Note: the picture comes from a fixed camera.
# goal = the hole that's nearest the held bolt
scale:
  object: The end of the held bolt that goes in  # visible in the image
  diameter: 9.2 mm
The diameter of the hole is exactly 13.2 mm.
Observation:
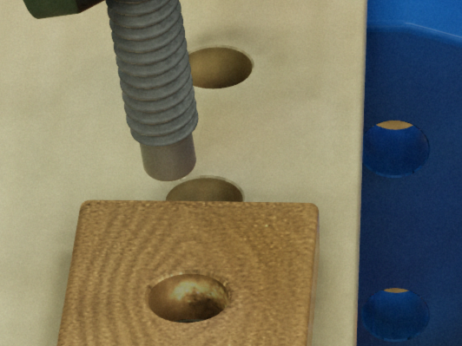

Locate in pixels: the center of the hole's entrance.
[188, 295]

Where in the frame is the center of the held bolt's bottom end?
[170, 165]

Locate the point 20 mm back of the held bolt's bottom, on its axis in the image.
[154, 68]

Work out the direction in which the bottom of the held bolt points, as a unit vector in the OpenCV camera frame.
[0.16, 0.71, 0.69]

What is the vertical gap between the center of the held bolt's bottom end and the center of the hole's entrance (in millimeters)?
25.7

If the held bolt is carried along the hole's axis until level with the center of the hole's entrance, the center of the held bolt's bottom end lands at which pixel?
[176, 293]

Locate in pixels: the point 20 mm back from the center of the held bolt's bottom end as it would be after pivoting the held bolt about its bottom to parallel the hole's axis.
[164, 61]

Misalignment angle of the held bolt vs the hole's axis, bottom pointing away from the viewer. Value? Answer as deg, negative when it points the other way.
5

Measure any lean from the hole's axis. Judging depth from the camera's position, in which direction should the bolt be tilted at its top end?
Away from the camera's position

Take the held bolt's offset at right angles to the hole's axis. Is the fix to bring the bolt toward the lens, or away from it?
Toward the lens, 0.9 mm.

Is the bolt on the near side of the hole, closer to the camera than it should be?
No
